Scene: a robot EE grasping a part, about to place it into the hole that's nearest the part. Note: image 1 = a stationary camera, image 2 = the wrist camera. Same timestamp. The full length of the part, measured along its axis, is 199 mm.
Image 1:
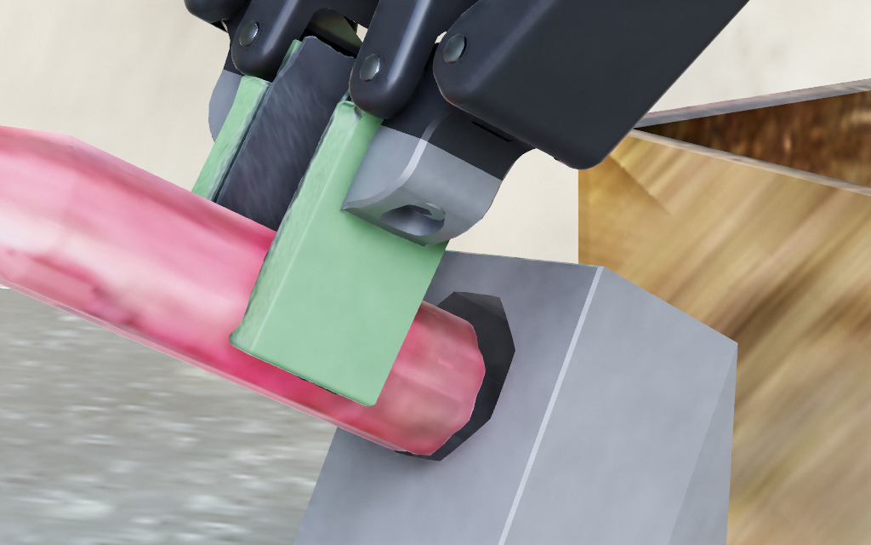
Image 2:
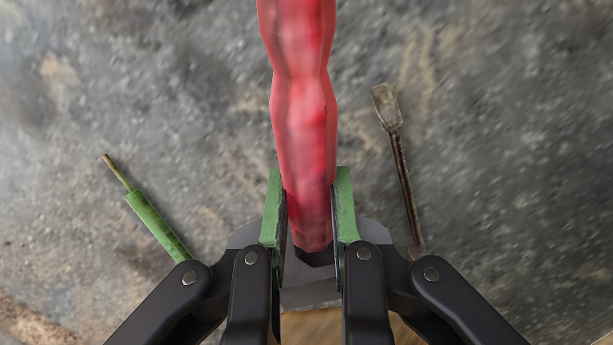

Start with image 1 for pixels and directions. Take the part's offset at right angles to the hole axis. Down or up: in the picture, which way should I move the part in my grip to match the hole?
up
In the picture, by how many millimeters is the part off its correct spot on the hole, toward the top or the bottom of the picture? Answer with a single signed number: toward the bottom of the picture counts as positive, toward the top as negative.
+2.7 mm
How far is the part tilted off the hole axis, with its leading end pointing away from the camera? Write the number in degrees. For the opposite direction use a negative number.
-1
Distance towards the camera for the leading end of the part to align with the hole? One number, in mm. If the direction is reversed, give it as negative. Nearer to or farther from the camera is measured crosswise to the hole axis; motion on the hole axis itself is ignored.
-3.2
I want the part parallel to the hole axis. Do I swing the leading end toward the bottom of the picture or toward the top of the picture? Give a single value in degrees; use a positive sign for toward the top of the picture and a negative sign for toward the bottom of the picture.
-2
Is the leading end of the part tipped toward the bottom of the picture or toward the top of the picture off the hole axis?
Up
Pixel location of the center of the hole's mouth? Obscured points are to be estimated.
(447, 375)
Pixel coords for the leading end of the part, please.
(441, 391)
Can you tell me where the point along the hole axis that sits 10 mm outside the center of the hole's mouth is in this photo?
(402, 352)
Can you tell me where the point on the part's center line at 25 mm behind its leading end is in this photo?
(323, 338)
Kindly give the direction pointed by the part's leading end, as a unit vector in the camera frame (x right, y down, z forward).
[0.73, 0.35, 0.59]
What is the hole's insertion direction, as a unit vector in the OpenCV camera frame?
[0.71, 0.38, 0.59]
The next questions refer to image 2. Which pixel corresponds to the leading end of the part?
(312, 235)
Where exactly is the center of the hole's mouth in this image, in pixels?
(318, 241)
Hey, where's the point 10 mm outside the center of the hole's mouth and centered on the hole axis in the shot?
(318, 232)
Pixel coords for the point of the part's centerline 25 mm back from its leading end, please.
(310, 207)
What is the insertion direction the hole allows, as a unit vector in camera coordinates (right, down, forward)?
[0.08, 0.69, 0.72]
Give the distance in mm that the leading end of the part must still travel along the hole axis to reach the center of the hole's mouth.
2.0 mm
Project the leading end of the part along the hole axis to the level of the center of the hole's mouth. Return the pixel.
(313, 237)
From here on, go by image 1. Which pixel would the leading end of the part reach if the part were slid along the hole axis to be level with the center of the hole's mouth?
(450, 395)
